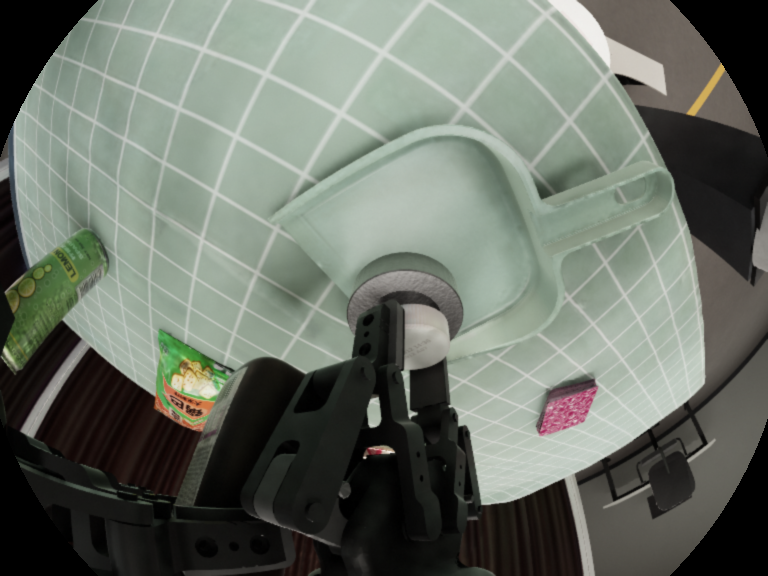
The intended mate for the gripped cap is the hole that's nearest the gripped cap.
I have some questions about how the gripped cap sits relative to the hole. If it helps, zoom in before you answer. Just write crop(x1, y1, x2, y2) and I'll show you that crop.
crop(340, 230, 500, 390)
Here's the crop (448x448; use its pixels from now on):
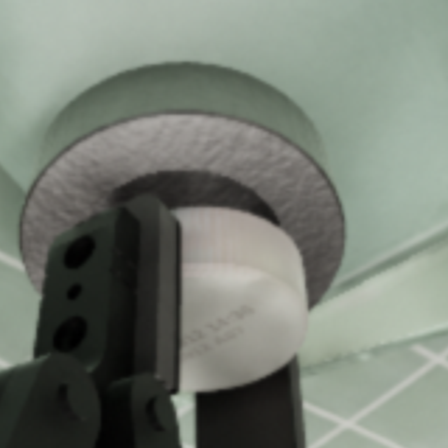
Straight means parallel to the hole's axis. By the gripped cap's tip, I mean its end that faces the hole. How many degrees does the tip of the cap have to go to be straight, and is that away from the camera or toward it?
8°, away from the camera
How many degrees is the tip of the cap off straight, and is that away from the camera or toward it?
8°, toward the camera
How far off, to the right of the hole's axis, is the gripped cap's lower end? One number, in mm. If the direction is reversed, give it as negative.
+3.5
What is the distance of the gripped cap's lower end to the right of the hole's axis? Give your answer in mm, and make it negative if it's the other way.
+3.5
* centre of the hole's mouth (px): (182, 252)
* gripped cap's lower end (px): (199, 275)
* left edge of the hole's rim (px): (80, 254)
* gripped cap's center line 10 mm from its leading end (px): (200, 315)
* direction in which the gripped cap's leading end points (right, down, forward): [0.04, -0.69, 0.72]
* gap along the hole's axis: 7.2 mm
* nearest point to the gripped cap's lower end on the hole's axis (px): (182, 276)
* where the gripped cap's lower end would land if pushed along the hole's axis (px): (199, 251)
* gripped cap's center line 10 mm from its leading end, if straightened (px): (200, 311)
